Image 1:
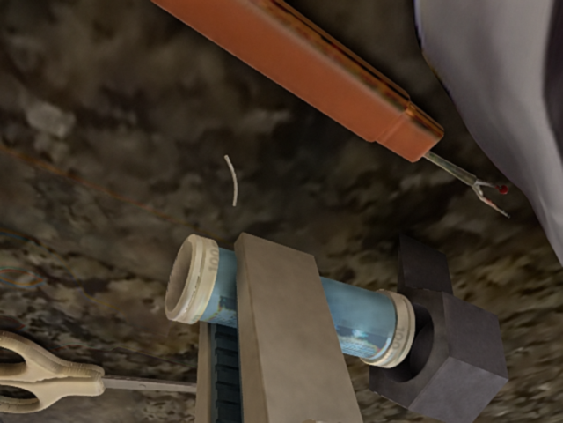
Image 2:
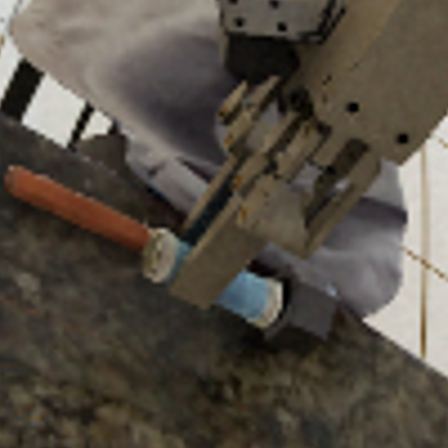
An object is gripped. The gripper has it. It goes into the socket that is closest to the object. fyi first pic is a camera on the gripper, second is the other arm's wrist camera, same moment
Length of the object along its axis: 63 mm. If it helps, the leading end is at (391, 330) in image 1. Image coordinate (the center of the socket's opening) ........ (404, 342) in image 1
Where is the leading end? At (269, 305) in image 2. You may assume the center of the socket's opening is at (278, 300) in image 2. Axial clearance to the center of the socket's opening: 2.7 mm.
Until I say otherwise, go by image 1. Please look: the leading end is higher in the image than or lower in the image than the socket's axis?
higher
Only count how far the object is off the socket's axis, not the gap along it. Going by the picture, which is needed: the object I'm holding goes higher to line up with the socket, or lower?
lower
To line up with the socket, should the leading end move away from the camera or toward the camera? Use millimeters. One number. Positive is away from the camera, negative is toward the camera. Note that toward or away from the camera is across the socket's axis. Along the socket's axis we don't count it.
-3.2
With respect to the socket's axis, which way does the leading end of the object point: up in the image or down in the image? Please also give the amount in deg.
up, 6°
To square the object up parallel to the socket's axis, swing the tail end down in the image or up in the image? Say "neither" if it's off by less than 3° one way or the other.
up
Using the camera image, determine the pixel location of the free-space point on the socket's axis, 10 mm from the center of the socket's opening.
(374, 330)
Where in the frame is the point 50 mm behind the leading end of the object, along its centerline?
(222, 287)
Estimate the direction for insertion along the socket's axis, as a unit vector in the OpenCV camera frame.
[0.86, 0.39, 0.34]
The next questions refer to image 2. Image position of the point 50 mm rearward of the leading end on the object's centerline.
(174, 261)
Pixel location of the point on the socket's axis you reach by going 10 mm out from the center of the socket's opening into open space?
(259, 292)
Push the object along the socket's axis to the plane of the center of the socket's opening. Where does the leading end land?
(275, 307)
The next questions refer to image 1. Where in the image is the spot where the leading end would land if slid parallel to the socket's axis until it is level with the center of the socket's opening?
(399, 333)
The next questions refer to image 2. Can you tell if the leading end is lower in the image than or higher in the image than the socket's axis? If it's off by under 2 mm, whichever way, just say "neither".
lower
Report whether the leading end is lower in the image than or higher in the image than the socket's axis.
lower
